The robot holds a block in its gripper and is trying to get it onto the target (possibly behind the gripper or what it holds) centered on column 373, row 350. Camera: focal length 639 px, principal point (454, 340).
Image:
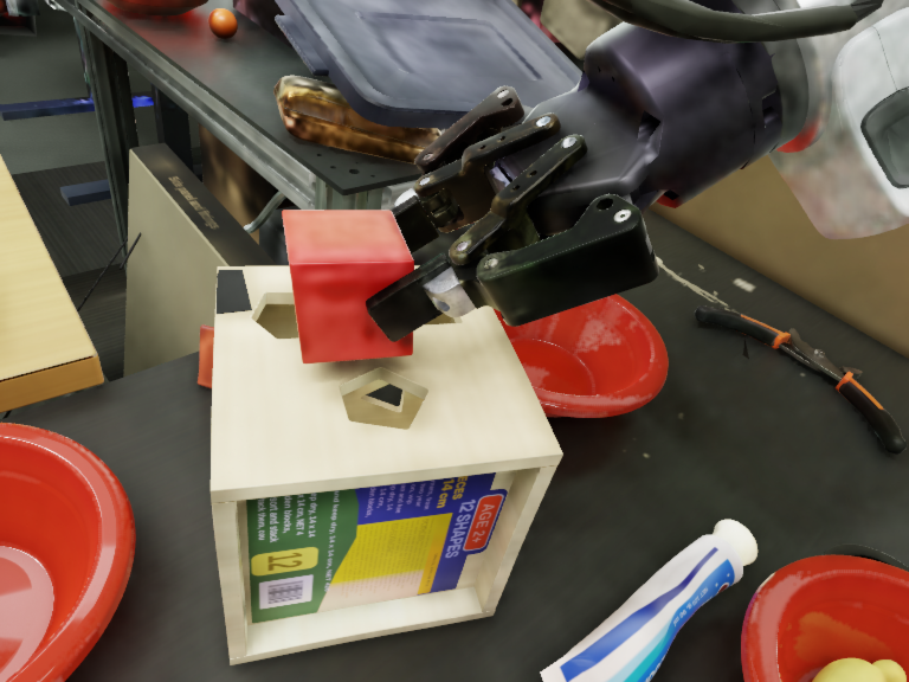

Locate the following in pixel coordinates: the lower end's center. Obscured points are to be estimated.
(351, 327)

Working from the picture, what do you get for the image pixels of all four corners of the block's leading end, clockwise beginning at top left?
(292, 299), (392, 294), (414, 356), (302, 365)

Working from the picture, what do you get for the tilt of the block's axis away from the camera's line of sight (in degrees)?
51

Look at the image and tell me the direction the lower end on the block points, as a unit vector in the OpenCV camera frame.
[-0.14, 0.76, 0.63]

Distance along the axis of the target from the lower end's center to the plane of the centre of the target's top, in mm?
15 mm

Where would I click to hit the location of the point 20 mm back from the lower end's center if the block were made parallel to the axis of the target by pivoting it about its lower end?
(354, 290)

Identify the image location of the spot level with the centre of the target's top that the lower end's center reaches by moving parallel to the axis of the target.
(349, 351)

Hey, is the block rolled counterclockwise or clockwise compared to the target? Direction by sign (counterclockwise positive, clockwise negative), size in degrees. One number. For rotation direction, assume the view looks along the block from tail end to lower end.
1

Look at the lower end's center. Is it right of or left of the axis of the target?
Left

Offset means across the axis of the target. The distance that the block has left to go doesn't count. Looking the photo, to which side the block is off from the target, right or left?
Left

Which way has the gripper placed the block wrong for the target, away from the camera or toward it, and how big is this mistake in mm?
Toward the camera, 2 mm.

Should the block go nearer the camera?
No

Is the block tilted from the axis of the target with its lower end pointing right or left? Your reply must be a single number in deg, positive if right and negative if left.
1

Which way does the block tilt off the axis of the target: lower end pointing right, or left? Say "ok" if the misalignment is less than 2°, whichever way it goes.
ok

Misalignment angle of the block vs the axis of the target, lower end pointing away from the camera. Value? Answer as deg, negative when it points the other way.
0
